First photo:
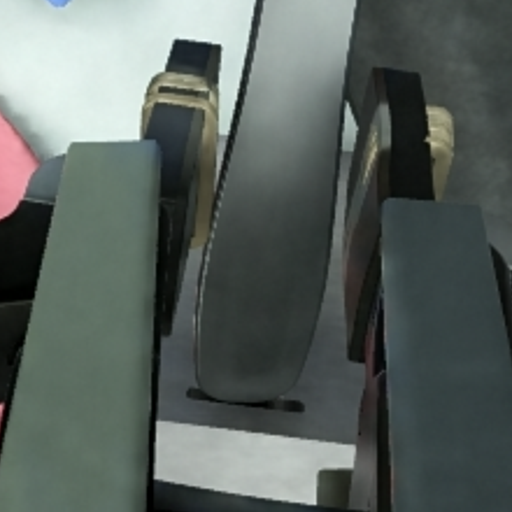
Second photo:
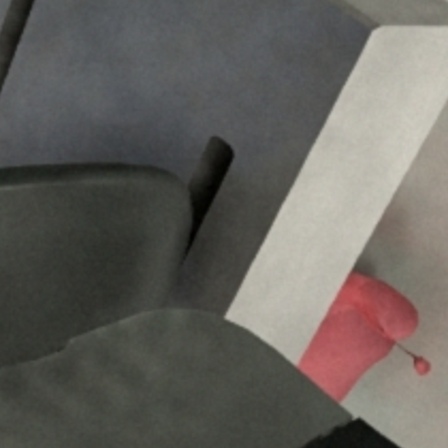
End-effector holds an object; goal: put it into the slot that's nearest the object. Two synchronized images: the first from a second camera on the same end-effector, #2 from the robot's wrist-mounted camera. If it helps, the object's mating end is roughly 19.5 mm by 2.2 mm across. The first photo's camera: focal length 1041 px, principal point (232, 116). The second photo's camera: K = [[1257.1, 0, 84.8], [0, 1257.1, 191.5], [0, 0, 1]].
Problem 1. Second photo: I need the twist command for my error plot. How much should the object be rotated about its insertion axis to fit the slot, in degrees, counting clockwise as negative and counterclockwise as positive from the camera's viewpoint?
-9°

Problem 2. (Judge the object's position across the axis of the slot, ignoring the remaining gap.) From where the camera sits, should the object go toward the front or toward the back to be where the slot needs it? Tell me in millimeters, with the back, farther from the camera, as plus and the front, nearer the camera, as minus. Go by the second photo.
+0.7 mm

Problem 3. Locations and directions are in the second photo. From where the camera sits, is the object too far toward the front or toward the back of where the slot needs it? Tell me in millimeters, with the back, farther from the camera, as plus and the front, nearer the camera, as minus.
-0.7 mm

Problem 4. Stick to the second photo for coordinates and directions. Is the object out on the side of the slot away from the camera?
No

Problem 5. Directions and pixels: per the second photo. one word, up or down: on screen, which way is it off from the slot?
down

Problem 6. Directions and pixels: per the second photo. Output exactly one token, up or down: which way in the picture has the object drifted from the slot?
down
